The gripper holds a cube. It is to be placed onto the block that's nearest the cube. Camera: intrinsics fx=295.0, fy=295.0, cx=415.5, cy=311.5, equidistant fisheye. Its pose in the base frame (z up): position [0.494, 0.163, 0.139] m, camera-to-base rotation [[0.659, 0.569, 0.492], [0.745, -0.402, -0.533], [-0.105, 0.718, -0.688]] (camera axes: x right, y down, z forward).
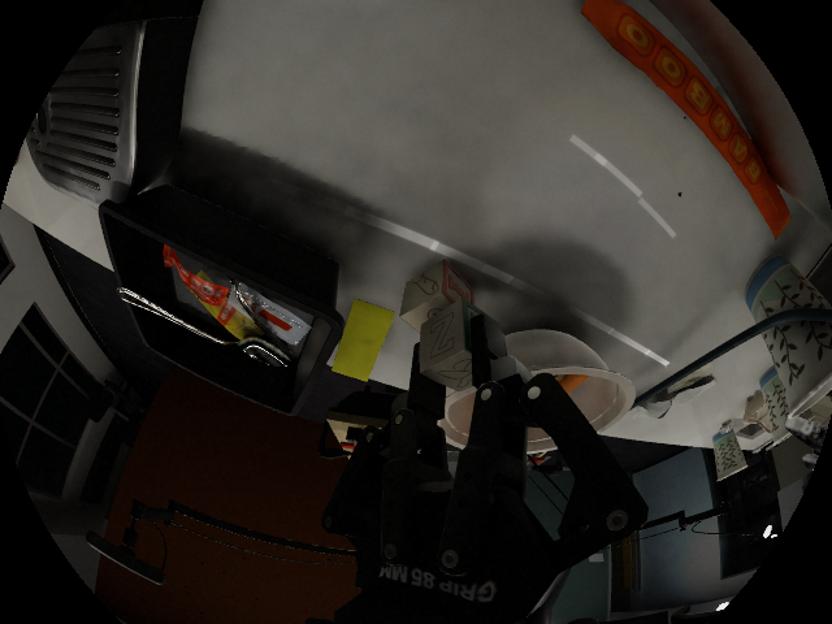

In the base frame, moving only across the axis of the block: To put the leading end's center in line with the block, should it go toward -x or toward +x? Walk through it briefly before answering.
Move to the right ≈ -12.5 mm, along [0.62, 0.78, 0.00]
Move further from the camera ≈ 3.1 mm, along [0.78, -0.62, 0.00]
x: -12.5 × 0.62 + 3.1 × 0.78 = -5.3 mm
=> -x

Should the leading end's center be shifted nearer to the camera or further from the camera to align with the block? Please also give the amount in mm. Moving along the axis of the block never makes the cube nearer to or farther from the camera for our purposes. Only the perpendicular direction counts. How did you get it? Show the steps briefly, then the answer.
Leading end at [460, 324], block at [437, 321]
Gap along the axis ≈ 4.3 mm
Pushed straight on, it lands at [460, 318]
Its miss has a component of 3.9 px nearer to the camera
Scale that way ≈ 1.25 px/mm
Offset = 3.9 / 1.25 = 3.1 mm
=> 3.1 mm further

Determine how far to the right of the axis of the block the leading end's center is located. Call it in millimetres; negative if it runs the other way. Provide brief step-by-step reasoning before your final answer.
Leading end at [460, 324], block at [437, 321]
Gap along the axis ≈ 4.3 mm
Pushed straight on, it lands at [460, 318]
Its miss has a component of 23.0 px to the right
Scale that way ≈ 1.84 px/mm
Offset = 23.0 / 1.84 = 12.5 mm
=> 12.5

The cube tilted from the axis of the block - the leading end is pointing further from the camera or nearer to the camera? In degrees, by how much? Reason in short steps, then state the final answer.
If it were straight, the cube would be seen about 48° from end-on
It's seen about 52° from end-on
Its back end leans 52 - 48 = 4° further from the camera, so its leading end points nearer to the camera
=> 4° nearer

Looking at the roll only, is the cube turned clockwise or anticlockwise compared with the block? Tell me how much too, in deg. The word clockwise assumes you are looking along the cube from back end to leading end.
8° anticlockwise

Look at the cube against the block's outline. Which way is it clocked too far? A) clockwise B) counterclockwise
B

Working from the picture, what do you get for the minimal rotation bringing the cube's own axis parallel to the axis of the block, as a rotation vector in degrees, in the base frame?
[-1, -5, 0]

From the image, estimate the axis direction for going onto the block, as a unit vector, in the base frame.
[0.00, 0.00, -1.00]

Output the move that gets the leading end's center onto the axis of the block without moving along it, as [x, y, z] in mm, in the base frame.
[-5.3, -11.8, 0.0]

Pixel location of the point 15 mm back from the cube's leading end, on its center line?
[461, 347]

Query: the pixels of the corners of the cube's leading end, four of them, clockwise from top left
[420, 324], [462, 296], [500, 323], [458, 346]

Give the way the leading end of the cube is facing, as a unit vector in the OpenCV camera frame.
[0.06, -0.77, 0.64]

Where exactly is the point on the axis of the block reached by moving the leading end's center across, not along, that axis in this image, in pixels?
[436, 327]

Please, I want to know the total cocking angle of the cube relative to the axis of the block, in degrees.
5
